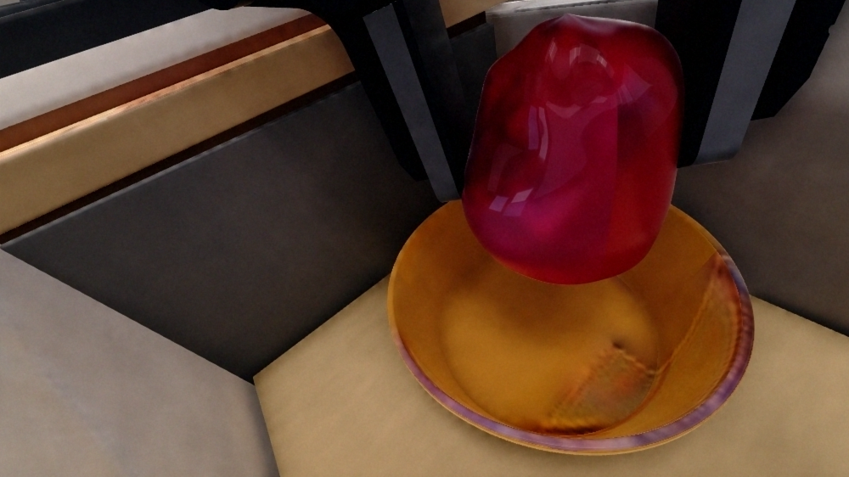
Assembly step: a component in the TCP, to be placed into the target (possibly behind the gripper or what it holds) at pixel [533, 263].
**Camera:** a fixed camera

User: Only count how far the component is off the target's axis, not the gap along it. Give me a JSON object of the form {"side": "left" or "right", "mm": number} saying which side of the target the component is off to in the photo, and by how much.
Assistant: {"side": "right", "mm": 4.7}

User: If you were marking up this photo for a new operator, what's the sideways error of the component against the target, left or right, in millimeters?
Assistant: Right, 4.7 mm

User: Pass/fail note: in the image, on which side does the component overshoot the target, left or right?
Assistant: Right

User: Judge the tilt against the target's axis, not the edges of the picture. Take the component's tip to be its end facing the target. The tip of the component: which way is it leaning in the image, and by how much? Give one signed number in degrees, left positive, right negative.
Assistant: 3°

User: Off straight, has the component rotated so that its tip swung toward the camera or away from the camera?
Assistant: Toward the camera

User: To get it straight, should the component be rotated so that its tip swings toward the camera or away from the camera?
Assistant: Away from the camera

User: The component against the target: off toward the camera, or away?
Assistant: away
